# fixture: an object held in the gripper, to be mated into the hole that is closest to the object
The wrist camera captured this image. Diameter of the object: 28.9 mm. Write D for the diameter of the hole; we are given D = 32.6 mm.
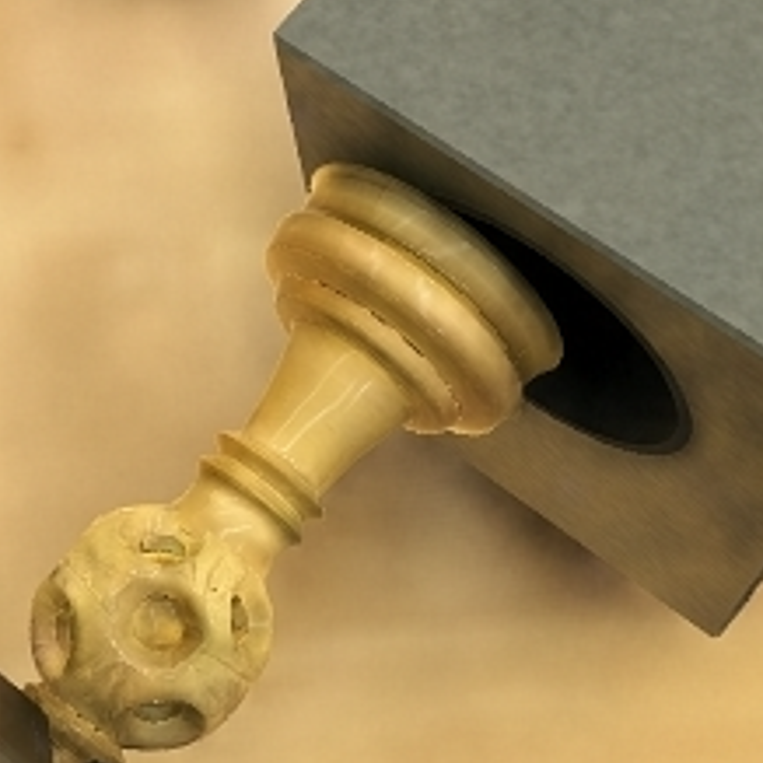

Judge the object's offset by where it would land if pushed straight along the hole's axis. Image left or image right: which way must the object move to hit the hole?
Image right
